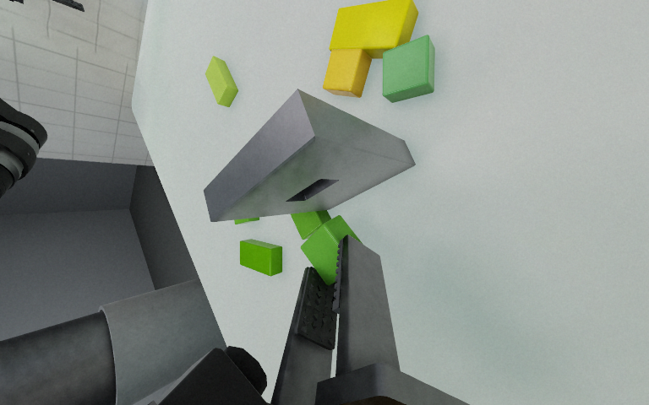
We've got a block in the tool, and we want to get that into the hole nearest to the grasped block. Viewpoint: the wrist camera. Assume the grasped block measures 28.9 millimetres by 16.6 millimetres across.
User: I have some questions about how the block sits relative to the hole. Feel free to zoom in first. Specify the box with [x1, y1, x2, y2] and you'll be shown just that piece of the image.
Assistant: [250, 130, 400, 280]
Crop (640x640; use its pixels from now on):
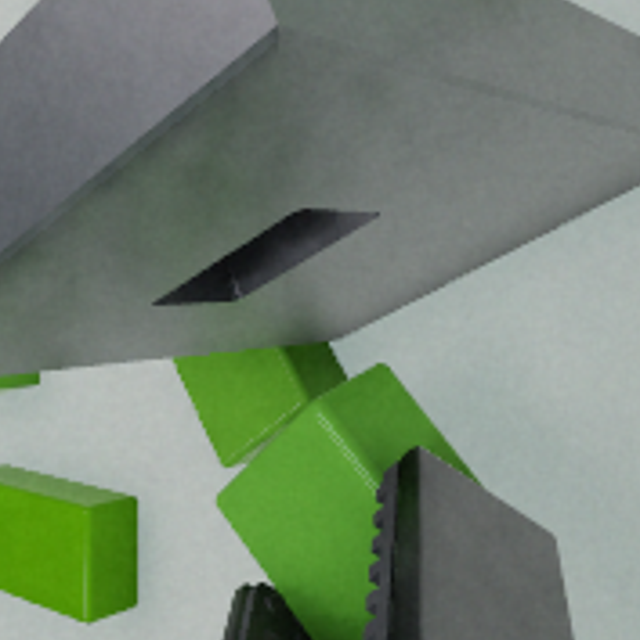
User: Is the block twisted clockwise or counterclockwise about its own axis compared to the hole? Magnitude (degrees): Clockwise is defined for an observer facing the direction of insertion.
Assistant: counterclockwise, 7 deg
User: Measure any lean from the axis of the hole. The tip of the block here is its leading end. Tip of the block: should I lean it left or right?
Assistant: Right.
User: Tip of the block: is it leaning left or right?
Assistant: Left.
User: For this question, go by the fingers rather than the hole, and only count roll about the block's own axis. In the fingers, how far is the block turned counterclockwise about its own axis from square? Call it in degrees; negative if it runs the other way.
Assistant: 8
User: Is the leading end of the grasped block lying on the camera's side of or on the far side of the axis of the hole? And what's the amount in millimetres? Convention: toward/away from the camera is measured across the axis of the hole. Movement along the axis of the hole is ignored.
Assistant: far side, 11.3 mm
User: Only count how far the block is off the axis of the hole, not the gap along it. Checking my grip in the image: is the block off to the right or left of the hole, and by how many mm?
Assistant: Left, 3.6 mm
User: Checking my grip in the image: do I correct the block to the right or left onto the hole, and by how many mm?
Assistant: Right, 3.6 mm
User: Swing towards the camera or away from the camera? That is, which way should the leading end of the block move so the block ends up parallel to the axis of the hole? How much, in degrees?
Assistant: towards, 1 deg
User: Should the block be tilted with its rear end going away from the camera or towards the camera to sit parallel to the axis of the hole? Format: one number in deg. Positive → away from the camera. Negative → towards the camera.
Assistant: 1
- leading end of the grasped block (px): [295, 430]
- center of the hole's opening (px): [264, 260]
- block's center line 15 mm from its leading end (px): [360, 517]
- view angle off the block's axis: 83 deg
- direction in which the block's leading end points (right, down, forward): [-0.60, -0.77, 0.20]
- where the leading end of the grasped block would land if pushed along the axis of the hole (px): [247, 289]
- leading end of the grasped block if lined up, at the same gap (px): [317, 412]
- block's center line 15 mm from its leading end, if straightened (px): [330, 533]
